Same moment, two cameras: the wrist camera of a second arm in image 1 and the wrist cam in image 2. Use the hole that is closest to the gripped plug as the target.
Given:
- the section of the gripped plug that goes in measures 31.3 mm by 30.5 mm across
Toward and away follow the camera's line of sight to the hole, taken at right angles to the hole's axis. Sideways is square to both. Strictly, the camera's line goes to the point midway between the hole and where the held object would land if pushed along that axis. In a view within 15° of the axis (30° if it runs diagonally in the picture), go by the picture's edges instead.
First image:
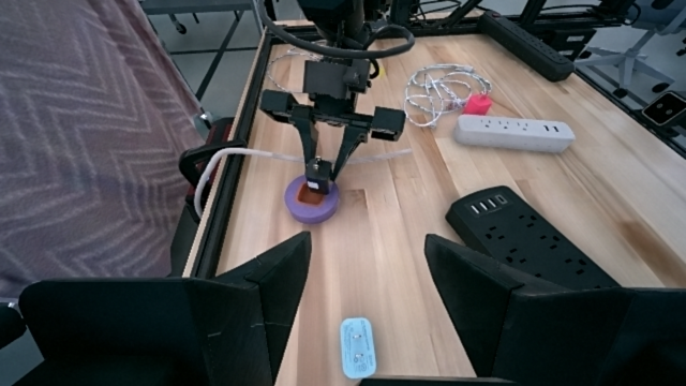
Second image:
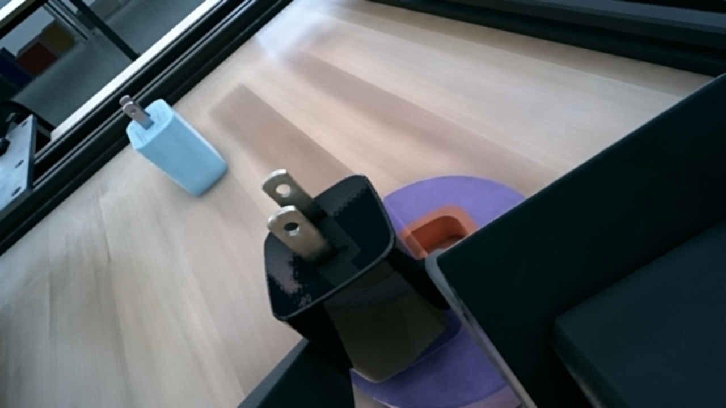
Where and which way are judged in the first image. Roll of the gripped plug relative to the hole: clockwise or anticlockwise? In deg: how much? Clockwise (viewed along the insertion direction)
anticlockwise, 1°
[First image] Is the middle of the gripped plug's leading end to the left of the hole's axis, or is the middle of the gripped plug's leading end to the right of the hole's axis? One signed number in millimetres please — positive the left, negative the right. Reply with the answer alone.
-15
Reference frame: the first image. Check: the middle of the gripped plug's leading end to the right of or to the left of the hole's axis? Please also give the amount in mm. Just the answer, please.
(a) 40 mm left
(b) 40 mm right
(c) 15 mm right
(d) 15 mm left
c
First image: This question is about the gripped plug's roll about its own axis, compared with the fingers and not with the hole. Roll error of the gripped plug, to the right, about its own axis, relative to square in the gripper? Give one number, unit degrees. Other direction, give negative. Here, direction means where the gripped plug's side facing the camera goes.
0
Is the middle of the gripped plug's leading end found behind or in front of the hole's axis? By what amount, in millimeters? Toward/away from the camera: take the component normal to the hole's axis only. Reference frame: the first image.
behind, 6 mm
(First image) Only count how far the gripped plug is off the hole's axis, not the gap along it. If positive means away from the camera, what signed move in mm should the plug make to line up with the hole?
-6 mm
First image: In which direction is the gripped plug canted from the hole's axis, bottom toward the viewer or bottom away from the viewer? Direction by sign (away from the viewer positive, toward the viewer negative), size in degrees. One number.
6
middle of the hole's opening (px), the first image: (311, 193)
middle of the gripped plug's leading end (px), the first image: (321, 184)
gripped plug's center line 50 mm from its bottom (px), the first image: (317, 163)
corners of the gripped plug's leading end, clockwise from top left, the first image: (313, 174), (334, 178), (329, 196), (307, 192)
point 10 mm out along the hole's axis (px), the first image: (310, 189)
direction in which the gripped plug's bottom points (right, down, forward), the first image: [0.00, 0.49, 0.87]
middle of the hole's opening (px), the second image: (426, 273)
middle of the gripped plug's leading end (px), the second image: (399, 314)
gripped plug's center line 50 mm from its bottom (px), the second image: (287, 207)
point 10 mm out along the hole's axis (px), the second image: (415, 258)
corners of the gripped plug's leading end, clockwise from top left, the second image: (340, 300), (426, 247), (473, 331), (367, 393)
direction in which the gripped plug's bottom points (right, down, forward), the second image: [0.50, 0.59, 0.63]
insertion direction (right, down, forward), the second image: [0.44, 0.56, 0.70]
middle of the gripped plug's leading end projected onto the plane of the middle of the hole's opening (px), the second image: (409, 324)
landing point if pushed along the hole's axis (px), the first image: (321, 188)
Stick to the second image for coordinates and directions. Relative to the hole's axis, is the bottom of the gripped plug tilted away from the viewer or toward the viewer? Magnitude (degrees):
toward, 6°
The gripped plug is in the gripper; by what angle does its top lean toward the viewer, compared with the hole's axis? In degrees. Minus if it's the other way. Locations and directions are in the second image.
-6
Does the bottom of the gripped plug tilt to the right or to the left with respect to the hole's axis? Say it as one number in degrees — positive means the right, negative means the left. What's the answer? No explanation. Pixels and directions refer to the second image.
1
